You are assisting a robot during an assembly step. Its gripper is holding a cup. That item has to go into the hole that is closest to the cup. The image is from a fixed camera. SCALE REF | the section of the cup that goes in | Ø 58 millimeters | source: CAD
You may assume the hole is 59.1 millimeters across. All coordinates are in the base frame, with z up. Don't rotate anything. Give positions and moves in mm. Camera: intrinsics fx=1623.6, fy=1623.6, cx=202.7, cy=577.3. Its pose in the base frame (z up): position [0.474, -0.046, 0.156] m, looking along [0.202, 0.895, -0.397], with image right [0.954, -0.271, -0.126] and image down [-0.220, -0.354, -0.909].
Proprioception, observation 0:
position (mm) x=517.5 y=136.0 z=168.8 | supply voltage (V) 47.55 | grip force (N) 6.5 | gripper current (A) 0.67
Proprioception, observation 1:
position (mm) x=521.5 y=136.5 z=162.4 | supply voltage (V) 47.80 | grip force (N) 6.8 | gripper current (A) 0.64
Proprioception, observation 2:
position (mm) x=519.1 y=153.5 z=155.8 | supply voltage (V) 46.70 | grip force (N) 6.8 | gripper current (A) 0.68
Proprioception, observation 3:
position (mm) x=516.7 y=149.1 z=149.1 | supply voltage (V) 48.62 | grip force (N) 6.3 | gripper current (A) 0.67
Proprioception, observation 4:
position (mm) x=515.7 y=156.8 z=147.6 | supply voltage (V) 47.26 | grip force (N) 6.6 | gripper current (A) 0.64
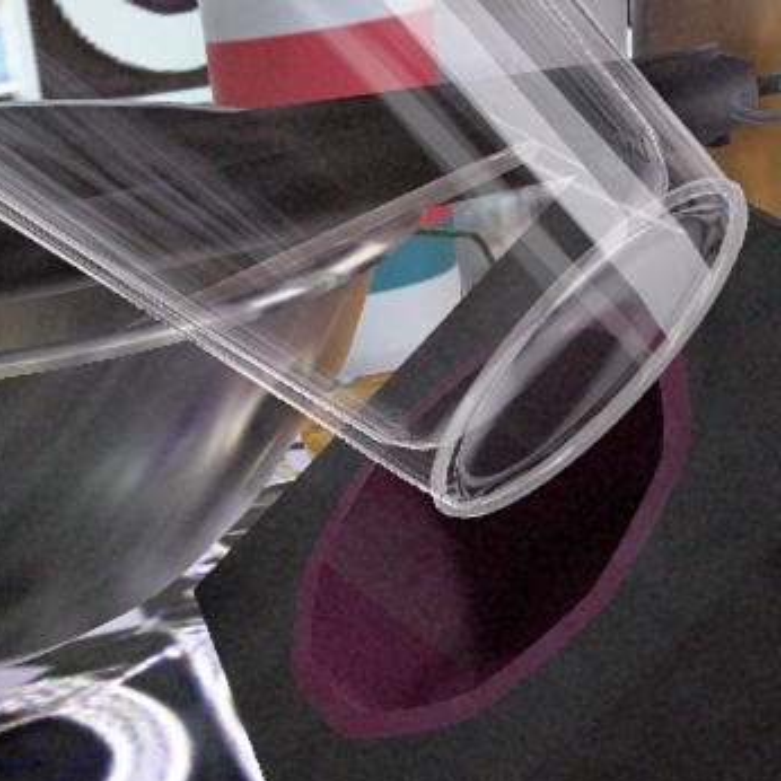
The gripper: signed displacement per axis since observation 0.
x=-1.8 y=20.8 z=-21.2
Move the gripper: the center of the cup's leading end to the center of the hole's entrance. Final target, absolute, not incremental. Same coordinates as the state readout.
x=502.5 y=163.1 z=127.1
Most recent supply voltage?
47.26 V
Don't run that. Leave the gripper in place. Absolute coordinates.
x=515.7 y=156.8 z=147.6
